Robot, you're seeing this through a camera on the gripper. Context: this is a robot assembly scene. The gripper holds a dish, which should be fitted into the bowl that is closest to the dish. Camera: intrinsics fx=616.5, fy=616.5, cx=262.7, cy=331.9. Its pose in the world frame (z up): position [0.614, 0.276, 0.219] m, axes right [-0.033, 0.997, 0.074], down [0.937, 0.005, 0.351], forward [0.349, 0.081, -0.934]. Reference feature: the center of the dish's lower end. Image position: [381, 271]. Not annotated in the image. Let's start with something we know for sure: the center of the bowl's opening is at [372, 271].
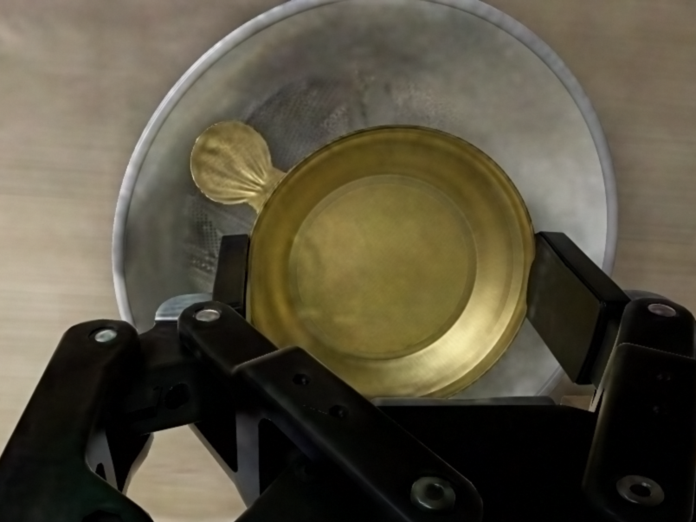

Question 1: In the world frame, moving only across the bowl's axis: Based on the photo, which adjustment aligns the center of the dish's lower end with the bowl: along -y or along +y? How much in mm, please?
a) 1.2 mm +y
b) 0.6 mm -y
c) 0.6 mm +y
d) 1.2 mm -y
d
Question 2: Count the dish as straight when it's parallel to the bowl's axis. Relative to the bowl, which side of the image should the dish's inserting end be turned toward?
Left
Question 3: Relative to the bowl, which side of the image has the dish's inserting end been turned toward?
Right
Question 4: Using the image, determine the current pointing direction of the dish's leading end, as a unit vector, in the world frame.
[0.06, 0.07, -1.00]
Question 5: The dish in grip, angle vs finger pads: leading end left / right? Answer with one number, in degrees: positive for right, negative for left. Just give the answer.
0
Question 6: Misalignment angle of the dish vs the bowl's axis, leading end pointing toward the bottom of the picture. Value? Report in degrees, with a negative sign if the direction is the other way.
4
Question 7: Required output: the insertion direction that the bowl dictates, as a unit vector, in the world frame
[0.00, 0.00, -1.00]
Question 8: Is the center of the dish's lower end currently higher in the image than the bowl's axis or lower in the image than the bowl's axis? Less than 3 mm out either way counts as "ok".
ok
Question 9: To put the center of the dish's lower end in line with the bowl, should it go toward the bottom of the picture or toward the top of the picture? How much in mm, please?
Down, 1.6 mm
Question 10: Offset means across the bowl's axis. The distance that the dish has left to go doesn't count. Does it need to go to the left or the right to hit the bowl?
left
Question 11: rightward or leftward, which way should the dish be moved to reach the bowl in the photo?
leftward
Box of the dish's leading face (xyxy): [278, 164, 486, 368]
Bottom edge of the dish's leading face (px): [376, 368]
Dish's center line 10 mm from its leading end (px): [389, 278]
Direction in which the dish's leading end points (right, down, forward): [0.00, -0.29, 0.96]
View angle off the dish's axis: 16 degrees
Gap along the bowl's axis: 5.7 mm
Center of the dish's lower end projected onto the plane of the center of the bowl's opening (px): [376, 265]
